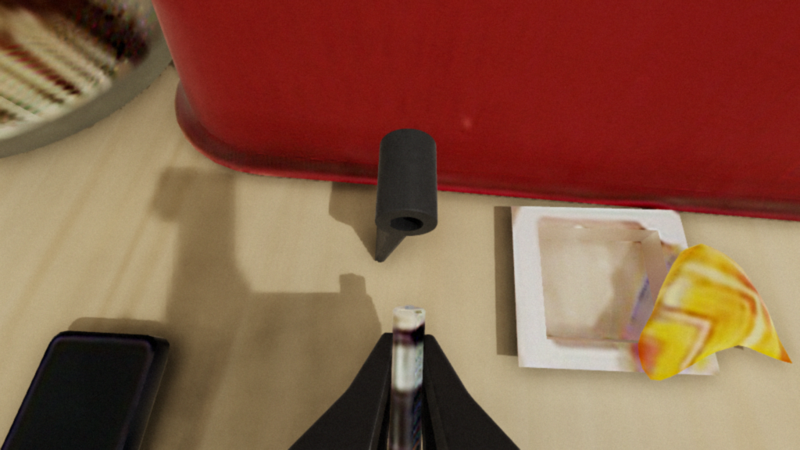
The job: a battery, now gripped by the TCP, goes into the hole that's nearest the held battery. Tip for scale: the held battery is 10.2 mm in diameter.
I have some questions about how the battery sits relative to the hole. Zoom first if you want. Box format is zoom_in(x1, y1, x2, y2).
zoom_in(270, 140, 580, 450)
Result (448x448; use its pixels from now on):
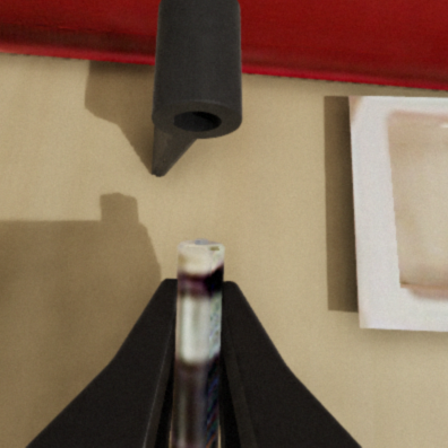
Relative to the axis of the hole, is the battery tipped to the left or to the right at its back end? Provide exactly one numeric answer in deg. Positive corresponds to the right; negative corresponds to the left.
-1
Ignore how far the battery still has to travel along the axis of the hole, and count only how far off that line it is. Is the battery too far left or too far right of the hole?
right
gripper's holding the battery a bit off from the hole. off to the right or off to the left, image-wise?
to the right
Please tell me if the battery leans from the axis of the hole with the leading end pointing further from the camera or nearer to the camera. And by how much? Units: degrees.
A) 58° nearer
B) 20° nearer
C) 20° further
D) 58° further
B
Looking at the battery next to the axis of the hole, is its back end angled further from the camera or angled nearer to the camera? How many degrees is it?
20° further
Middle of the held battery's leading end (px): [201, 239]
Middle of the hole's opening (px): [196, 121]
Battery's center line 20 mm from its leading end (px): [198, 332]
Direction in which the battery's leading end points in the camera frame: [0.04, -1.00, 0.07]
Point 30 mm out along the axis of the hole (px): [194, 246]
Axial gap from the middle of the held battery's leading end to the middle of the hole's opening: 28.5 mm
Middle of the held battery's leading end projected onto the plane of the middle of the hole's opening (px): [203, 121]
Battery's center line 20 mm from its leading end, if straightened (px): [199, 339]
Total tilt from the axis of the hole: 20°
